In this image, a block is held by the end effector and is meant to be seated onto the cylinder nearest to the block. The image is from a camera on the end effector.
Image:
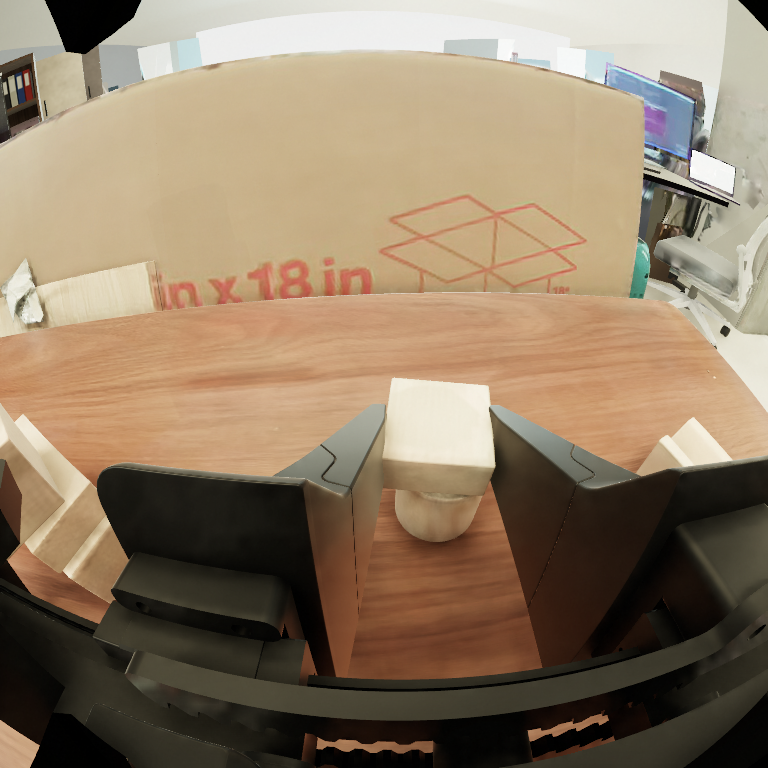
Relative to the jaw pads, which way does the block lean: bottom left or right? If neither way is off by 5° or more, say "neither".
neither
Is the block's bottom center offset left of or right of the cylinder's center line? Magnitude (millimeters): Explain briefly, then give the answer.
Bottom at x=434, y=450, cylinder at x=445, y=458
Gap along the axis ≈ 2.1 mm
Pushed straight on, it lands at x=433, y=455
Its miss has a component of 12.2 px left
Scale that way ≈ 3.31 px/mm
Offset = 12.2 / 3.31 = 3.7 mm
Final answer: Left, 3.7 mm
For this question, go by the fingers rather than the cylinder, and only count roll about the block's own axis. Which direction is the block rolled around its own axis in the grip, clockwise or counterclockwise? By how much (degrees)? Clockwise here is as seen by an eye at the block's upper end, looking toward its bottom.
Clockwise, 6°
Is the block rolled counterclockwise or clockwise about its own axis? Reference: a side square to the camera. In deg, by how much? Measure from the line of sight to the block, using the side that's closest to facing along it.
Counterclockwise, 6°
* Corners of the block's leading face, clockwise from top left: x=391, y=410, x=480, y=417, x=484, y=497, x=380, y=488
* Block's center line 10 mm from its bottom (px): x=438, y=429
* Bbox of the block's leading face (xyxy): [380, 410, 484, 497]
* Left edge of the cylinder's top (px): x=398, y=448
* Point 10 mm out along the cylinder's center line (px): x=450, y=437
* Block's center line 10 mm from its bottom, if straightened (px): x=438, y=429
